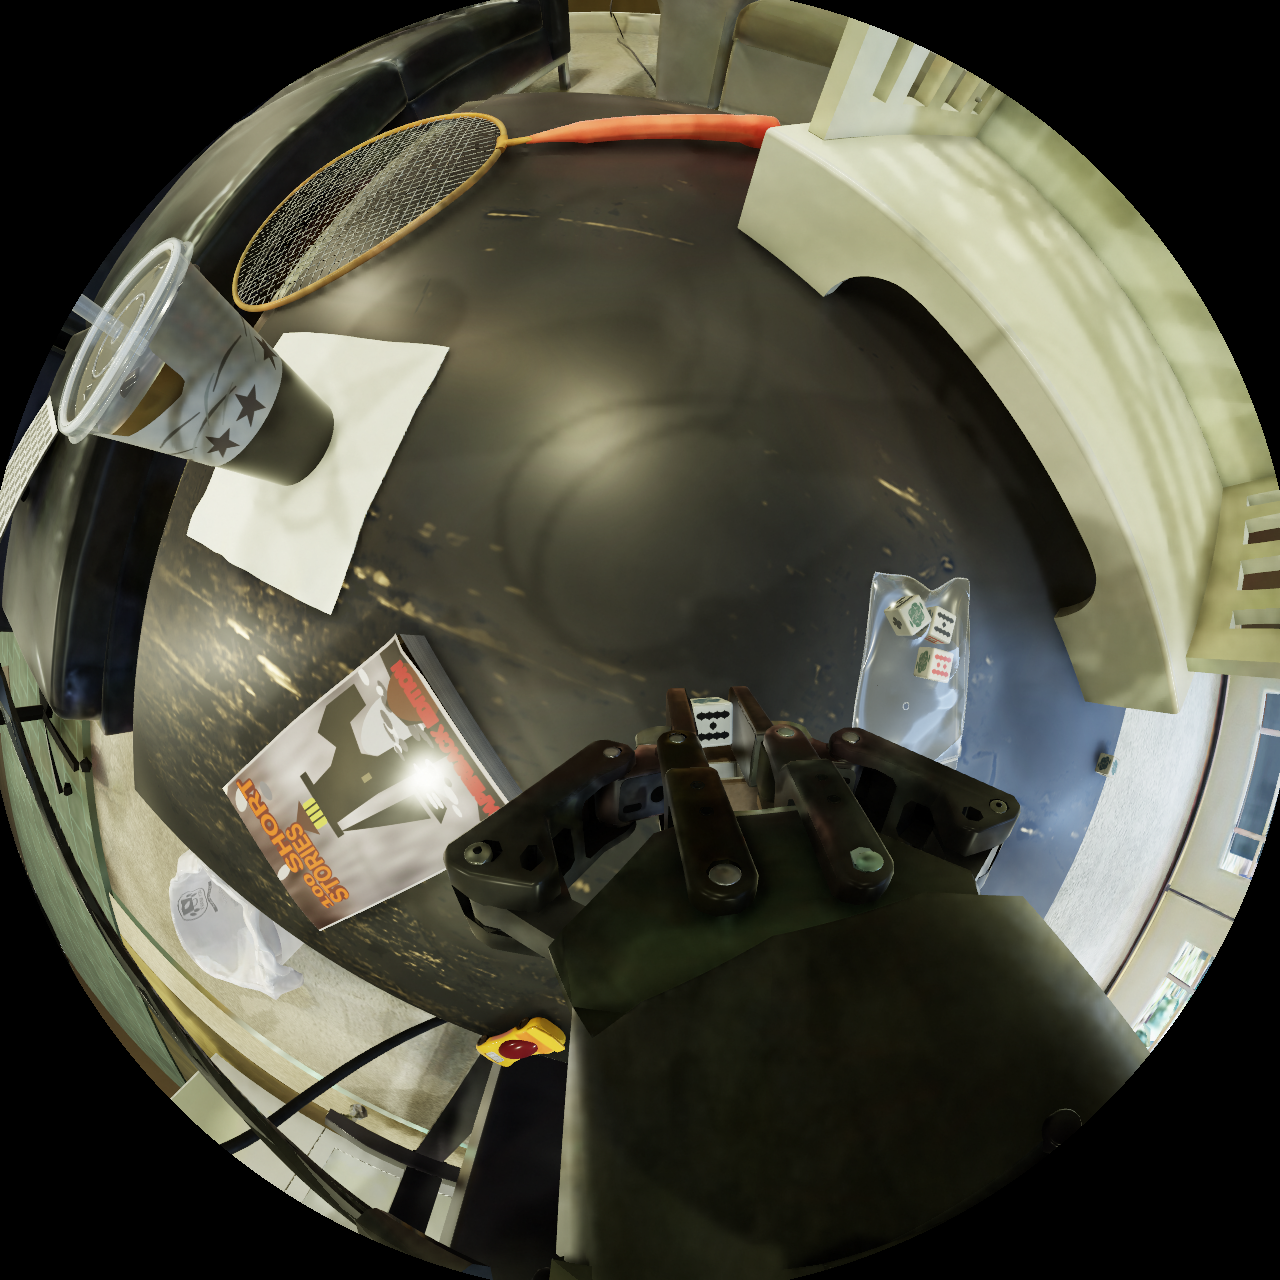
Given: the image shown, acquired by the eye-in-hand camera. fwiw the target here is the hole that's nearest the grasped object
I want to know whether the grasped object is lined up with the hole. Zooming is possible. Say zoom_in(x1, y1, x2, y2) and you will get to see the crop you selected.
zoom_in(640, 690, 760, 810)
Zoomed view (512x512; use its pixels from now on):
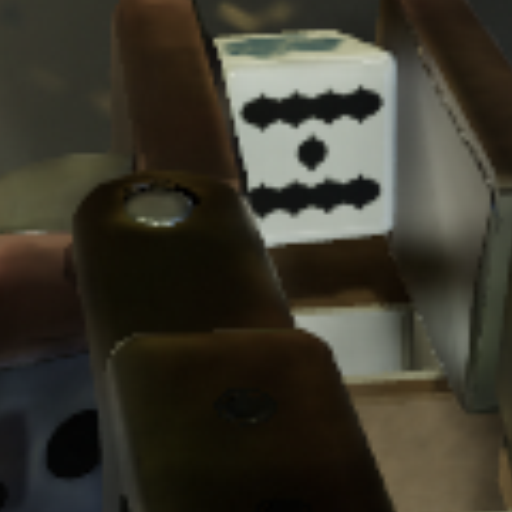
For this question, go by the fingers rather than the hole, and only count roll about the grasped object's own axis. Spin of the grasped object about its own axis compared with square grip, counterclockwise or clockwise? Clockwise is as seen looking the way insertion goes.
Counterclockwise
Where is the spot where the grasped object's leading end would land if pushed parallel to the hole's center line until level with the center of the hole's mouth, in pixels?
(281, 331)
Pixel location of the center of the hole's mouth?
(333, 343)
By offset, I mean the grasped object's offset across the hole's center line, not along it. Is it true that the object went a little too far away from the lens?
Yes
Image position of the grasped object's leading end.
(282, 223)
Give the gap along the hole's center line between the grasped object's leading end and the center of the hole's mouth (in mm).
10 mm
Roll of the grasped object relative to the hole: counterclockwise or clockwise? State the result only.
Counterclockwise
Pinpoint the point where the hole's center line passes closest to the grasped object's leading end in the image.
(334, 233)
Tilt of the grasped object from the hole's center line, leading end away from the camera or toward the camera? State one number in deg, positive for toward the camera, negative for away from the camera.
0
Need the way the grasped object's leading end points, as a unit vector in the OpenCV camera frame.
[0.03, 1.00, 0.01]
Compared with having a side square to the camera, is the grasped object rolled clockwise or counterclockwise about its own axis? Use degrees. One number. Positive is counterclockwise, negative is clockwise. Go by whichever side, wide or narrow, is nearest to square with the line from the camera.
17
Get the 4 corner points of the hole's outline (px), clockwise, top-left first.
(219, 318), (412, 309), (457, 369), (243, 380)
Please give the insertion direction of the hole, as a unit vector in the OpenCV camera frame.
[0.02, 1.00, 0.01]
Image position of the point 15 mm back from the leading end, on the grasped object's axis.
(281, 54)
